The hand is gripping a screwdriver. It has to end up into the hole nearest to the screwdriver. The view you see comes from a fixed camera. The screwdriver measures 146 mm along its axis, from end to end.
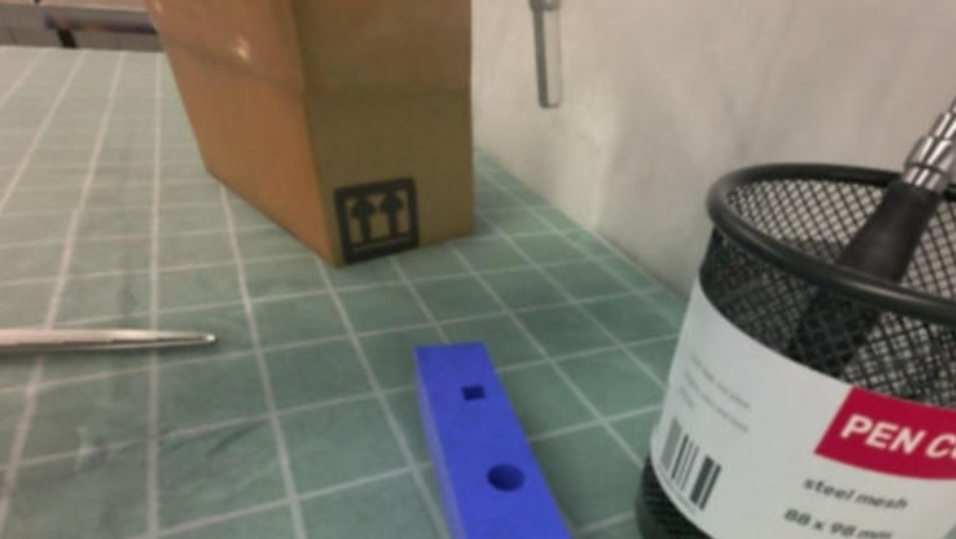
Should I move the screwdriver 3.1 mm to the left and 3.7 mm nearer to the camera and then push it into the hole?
Not yet. Tilt the screwdriver's upper end 9° to the right and 6° nearer to the camera, pivoting on its lower end. Then make that move, and slide it straight in.
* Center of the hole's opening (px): (506, 477)
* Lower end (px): (551, 107)
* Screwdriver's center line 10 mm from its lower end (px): (547, 31)
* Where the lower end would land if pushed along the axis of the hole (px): (518, 469)
